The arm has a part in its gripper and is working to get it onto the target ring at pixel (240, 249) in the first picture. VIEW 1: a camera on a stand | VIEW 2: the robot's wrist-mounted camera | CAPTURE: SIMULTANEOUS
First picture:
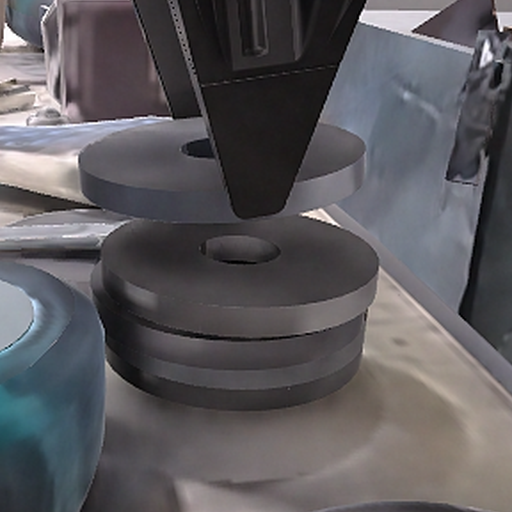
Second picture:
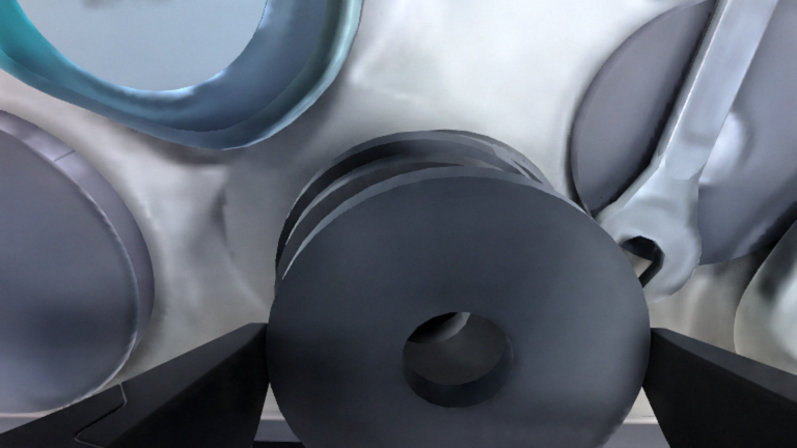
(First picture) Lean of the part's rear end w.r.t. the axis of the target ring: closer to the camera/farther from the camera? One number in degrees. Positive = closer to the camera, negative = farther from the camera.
1
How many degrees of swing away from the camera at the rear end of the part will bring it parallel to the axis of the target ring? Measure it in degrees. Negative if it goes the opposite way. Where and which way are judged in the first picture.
1
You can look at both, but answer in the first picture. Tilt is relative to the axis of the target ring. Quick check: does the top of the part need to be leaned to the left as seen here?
No.
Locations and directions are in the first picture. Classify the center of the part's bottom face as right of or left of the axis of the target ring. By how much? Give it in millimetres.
Left, 5.6 mm
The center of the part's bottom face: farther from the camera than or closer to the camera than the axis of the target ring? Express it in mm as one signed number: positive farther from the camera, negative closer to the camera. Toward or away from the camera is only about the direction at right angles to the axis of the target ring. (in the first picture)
3.4
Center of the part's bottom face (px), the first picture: x=222, y=175
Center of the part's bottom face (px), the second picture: x=453, y=340
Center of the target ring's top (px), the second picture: x=426, y=307
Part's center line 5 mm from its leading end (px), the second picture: x=455, y=354
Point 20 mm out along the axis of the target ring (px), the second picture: x=430, y=360
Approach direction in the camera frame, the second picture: [0.00, -0.41, 0.91]
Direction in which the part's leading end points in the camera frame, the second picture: [0.00, -0.33, 0.94]
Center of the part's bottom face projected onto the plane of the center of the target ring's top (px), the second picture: x=446, y=291
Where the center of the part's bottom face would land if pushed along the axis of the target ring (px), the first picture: x=219, y=244
